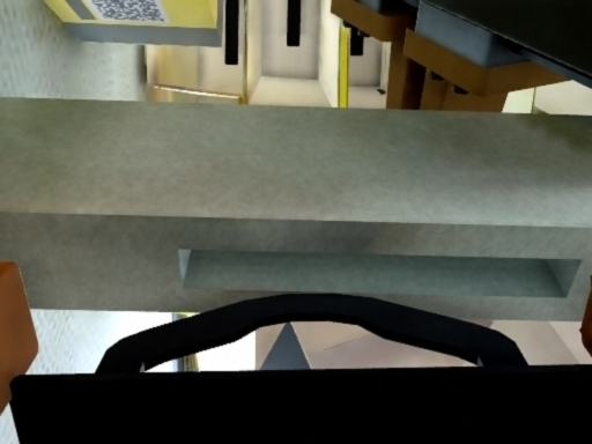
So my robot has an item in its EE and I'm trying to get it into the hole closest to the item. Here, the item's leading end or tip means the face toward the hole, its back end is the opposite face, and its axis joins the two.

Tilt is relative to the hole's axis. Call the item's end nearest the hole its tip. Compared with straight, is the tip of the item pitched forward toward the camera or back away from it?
The tip is pitched back away from the camera.
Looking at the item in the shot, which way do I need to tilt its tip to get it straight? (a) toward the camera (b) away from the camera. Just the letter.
a
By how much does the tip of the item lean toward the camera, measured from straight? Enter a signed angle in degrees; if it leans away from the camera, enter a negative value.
-13°
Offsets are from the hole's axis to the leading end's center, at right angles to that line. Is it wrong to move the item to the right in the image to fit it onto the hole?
No
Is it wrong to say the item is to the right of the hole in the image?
Yes
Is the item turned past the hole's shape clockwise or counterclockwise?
counterclockwise
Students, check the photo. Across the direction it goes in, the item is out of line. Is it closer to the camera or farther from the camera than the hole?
Farther
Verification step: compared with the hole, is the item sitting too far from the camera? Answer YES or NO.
YES
